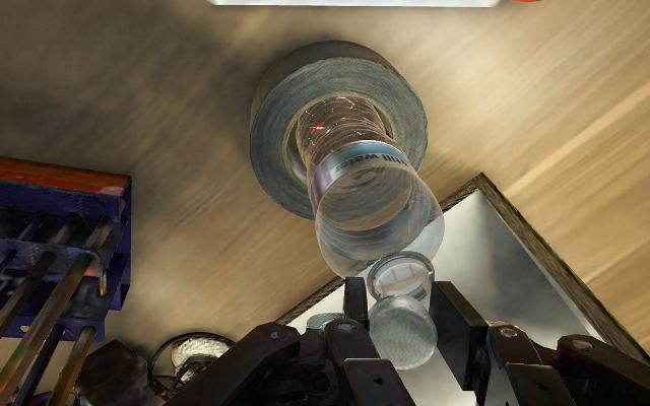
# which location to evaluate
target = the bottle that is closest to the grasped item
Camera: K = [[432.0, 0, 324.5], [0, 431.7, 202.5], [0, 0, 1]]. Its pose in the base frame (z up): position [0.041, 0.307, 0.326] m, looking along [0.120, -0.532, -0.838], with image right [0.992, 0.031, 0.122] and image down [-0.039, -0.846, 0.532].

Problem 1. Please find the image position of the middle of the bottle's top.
[407, 295]
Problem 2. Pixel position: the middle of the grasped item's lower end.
[397, 326]
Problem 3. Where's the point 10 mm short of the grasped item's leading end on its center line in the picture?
[402, 340]
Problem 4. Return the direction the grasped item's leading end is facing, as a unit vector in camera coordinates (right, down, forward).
[-0.02, -0.25, 0.97]
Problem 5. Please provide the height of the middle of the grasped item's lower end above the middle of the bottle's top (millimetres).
15 mm
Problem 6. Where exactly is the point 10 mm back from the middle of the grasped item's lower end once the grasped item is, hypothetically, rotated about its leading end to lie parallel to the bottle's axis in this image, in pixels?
[404, 347]
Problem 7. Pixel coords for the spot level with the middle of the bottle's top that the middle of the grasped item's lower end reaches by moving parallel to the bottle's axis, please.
[387, 298]
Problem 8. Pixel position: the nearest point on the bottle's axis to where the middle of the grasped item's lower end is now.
[418, 323]
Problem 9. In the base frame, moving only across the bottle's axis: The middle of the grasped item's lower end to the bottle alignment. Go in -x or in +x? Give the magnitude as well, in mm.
+x, 8 mm
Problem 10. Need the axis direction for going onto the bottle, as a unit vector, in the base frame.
[0.00, 0.00, -1.00]
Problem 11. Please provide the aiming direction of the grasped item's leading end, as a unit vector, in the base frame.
[0.10, -0.31, -0.95]
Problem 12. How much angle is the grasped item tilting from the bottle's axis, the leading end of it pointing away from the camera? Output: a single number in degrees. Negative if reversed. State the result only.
19
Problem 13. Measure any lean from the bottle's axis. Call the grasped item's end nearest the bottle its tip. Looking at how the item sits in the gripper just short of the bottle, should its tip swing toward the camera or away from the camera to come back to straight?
Its tip should swing 19° toward the camera.
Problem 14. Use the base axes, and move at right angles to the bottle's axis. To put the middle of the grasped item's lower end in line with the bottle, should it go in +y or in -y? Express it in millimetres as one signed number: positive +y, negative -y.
1
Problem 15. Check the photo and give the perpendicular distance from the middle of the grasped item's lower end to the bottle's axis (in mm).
8 mm
